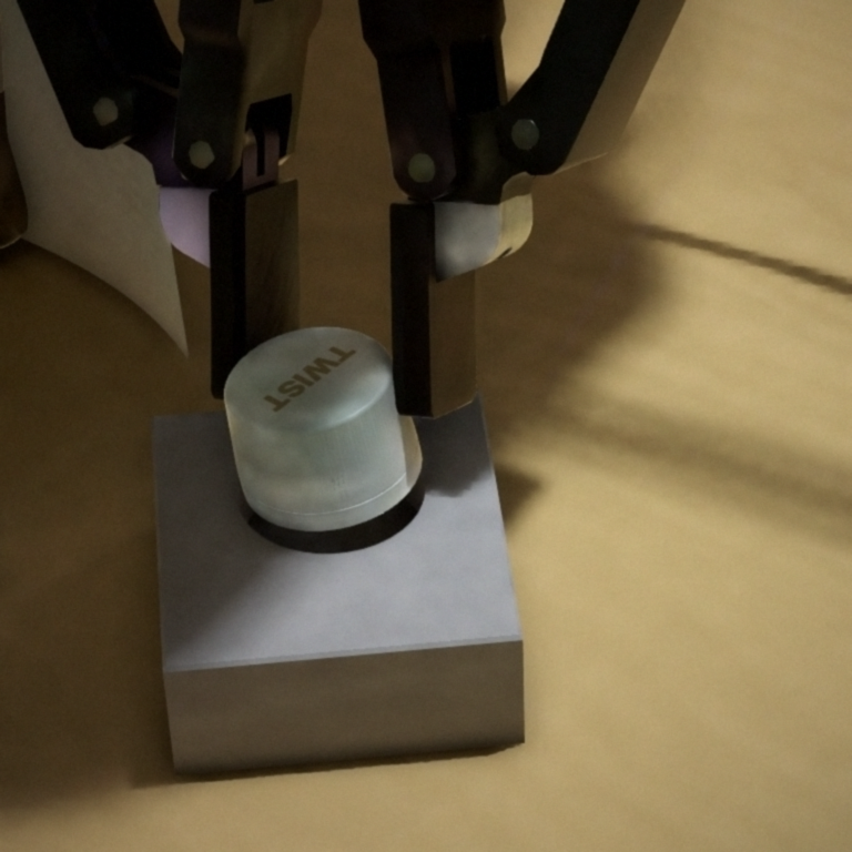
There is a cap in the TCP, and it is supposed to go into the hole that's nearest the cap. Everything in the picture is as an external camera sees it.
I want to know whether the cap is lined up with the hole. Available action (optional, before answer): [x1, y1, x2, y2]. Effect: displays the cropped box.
[170, 210, 580, 620]
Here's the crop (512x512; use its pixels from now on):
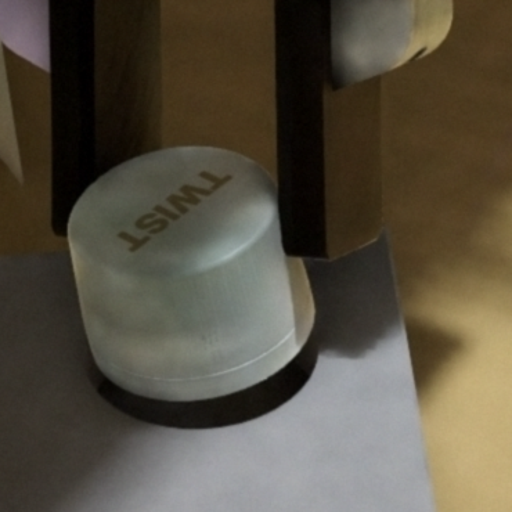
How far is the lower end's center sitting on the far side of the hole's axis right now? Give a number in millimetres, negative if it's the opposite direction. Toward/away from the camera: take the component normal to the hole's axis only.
0.7
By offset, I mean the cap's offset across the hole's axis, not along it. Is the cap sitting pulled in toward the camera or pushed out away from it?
Pushed out away from the camera, 0.7 mm.
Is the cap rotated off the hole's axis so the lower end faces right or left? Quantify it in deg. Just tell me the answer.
7.5 deg right
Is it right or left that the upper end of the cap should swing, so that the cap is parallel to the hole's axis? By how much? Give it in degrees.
7.5 deg right
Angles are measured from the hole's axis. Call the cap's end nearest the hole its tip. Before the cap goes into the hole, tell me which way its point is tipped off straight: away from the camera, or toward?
Toward
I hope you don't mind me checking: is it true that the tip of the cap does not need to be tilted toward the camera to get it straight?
Yes
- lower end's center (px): [202, 325]
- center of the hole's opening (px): [201, 350]
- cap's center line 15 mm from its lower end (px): [183, 244]
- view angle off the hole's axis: 48.1 deg
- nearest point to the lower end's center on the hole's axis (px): [199, 329]
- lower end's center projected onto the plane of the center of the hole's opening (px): [204, 346]
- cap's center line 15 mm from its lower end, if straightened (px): [197, 245]
